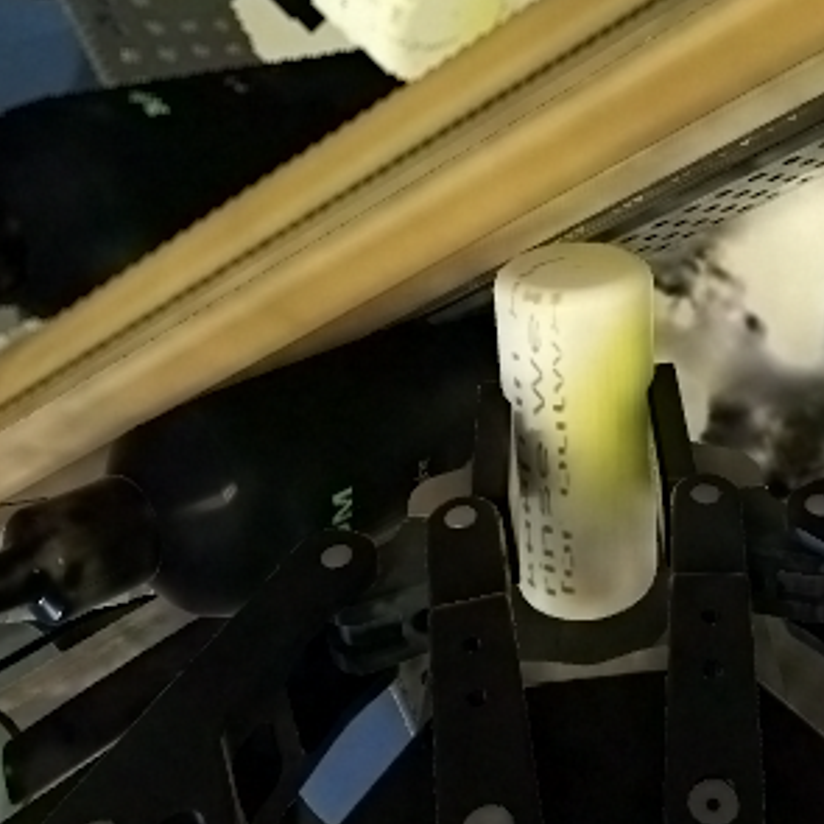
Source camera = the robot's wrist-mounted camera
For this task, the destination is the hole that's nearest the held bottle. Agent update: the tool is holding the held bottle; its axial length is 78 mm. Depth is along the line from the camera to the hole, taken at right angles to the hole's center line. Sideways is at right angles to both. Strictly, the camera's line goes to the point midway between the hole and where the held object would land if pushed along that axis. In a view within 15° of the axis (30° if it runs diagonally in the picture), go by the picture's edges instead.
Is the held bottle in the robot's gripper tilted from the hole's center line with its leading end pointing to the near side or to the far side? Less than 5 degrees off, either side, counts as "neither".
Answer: far side
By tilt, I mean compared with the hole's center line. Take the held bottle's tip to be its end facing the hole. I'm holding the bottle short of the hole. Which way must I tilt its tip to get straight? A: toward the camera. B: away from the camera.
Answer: A
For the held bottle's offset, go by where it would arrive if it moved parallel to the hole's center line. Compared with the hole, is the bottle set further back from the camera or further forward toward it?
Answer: Further forward
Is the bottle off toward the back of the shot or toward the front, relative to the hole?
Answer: Toward the front
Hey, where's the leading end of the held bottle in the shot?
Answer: (587, 580)
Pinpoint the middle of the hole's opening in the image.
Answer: (617, 621)
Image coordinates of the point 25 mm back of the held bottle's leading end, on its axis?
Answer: (581, 487)
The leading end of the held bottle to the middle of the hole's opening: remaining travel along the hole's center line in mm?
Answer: 14.7 mm
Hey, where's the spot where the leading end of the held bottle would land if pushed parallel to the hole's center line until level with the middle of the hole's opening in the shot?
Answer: (617, 627)
